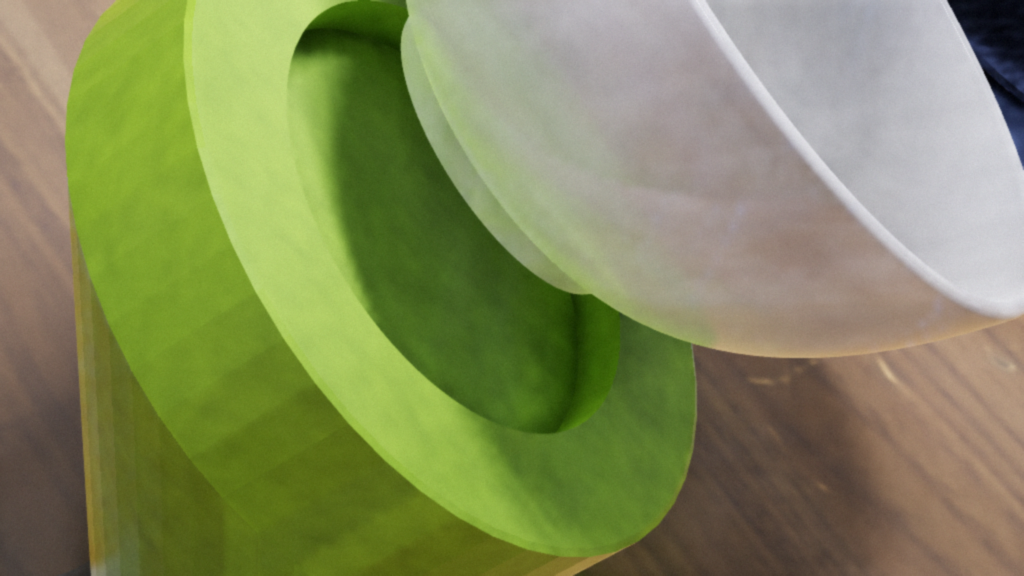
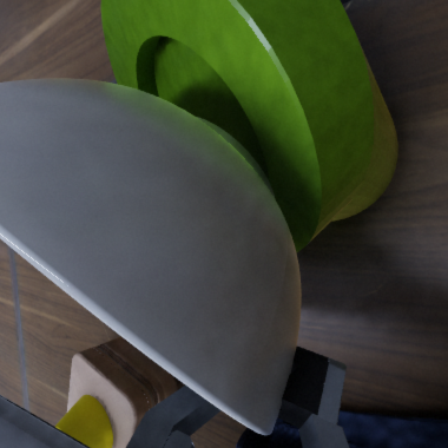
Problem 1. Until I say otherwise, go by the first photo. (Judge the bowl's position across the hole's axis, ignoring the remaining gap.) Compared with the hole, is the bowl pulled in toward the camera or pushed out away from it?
Pushed out
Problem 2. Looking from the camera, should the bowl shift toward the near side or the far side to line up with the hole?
Near side
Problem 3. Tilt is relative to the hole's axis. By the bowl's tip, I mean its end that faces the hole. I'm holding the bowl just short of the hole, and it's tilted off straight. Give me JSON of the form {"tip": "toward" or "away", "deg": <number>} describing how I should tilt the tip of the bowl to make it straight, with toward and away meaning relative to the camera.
{"tip": "away", "deg": 8}
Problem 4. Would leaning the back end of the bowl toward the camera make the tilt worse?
No
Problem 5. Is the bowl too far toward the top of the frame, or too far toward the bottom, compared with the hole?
Too far toward the top
